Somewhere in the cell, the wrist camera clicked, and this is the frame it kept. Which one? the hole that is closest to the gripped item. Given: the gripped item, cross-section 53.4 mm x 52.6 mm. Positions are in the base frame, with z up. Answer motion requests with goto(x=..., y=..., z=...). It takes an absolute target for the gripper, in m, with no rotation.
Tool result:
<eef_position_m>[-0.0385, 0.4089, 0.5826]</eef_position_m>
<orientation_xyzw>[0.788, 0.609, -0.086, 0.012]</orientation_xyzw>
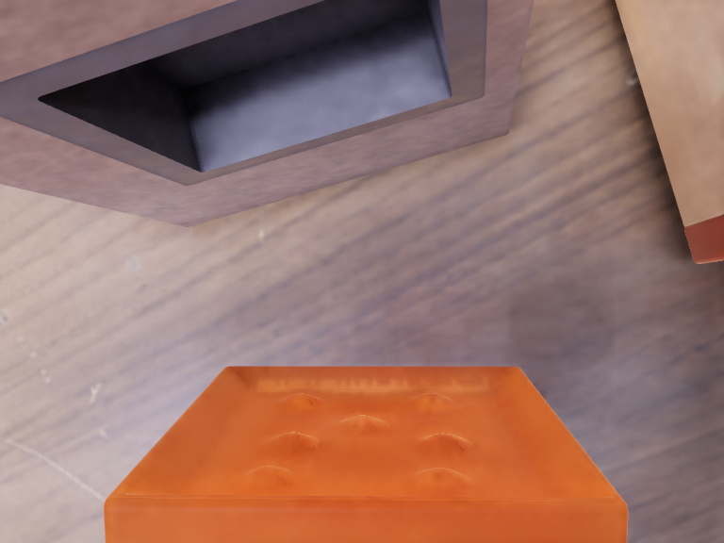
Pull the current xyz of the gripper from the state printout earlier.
[-0.0385, 0.4089, 0.5826]
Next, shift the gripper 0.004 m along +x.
goto(x=-0.0345, y=0.4089, z=0.5826)
